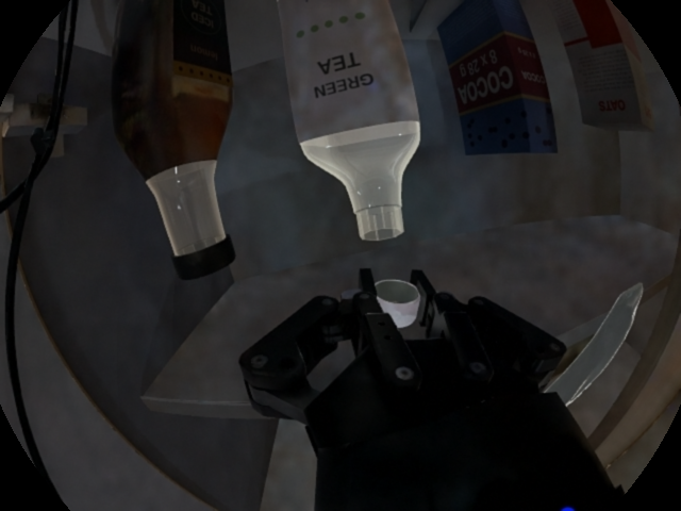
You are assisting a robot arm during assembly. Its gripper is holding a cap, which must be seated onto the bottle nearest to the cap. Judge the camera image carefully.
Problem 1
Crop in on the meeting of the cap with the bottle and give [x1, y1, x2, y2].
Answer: [320, 220, 470, 370]
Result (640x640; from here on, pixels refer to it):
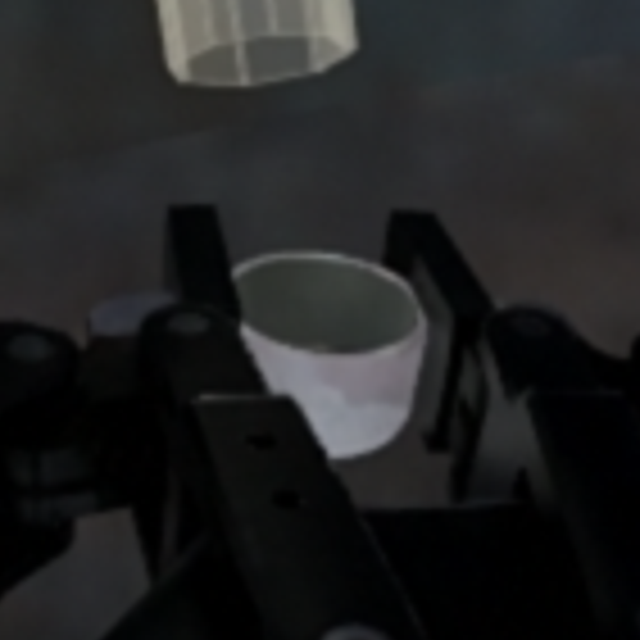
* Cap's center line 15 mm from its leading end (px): (310,389)
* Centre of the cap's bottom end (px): (323,301)
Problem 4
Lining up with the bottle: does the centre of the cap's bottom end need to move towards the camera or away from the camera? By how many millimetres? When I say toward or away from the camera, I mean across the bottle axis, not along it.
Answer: Hard to tell from this view: probably between 1.0 mm towards and 9.0 mm away. A closer look or another angle would help.
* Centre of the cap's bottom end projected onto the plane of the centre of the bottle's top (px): (296,54)
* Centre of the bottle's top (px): (260,57)
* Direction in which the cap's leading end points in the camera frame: [0.03, -0.93, -0.38]
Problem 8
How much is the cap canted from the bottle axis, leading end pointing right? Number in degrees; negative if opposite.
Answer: 11.8
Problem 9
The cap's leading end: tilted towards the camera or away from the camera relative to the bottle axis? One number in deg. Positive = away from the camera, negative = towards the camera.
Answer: -1.7
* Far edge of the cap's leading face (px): (317,252)
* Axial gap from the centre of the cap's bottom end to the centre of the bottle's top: 35.9 mm
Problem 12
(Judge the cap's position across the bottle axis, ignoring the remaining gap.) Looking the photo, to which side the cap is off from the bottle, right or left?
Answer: Right
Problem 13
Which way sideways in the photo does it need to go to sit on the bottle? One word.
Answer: left
